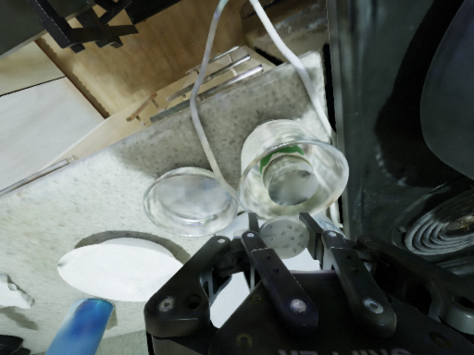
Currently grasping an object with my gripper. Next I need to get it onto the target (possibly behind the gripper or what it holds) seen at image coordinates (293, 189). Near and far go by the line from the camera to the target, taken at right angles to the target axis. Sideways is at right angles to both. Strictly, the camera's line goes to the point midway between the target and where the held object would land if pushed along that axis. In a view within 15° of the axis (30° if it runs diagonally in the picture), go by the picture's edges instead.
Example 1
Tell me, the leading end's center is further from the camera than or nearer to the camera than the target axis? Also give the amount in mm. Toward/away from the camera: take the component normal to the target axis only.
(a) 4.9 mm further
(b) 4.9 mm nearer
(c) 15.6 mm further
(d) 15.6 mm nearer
c
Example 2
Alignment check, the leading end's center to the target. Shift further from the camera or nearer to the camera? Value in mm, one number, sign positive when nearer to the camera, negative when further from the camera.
15.6
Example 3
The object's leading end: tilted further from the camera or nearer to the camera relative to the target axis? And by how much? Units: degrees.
Further, 16 degrees
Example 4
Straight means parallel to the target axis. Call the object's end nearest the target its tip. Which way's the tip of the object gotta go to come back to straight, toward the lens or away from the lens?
Toward
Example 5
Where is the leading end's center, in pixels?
[282, 236]
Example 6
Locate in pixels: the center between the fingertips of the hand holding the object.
[277, 222]
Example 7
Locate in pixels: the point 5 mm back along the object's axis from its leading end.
[283, 240]
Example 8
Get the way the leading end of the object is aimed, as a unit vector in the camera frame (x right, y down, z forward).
[0.03, -0.39, 0.92]
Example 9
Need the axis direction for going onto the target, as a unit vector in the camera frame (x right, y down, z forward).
[-0.06, -0.62, 0.78]
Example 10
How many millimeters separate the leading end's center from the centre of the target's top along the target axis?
28.4 mm
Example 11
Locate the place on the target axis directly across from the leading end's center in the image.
[305, 216]
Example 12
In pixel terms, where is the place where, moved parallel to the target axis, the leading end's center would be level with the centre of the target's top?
[274, 208]
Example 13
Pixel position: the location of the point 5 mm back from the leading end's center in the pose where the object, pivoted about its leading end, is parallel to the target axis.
[283, 241]
